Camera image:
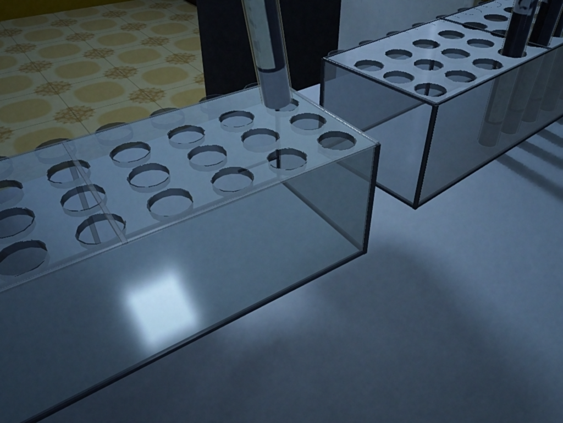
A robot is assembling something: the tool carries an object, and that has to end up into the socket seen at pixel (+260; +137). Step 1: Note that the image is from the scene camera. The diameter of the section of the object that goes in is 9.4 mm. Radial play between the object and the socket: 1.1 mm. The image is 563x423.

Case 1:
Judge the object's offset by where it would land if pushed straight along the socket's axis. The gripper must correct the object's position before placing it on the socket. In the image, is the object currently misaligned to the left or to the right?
To the right

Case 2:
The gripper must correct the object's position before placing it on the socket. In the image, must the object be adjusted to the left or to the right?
To the left

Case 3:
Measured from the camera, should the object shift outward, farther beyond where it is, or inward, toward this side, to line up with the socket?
Outward

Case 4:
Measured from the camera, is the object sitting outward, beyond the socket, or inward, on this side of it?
Inward

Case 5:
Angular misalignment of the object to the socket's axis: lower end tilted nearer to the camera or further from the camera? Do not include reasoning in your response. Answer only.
Further

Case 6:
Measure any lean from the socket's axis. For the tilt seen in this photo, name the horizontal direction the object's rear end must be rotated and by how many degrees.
Right, 8°
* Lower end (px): (277, 101)
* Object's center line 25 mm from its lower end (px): (263, 20)
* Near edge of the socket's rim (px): (260, 146)
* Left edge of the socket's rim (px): (241, 137)
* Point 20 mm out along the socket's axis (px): (258, 77)
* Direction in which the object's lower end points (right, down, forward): [0.14, 0.70, 0.70]
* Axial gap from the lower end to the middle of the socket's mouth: 13.2 mm
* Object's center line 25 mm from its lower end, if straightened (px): (277, 15)
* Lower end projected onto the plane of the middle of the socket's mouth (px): (277, 140)
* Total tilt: 11 degrees
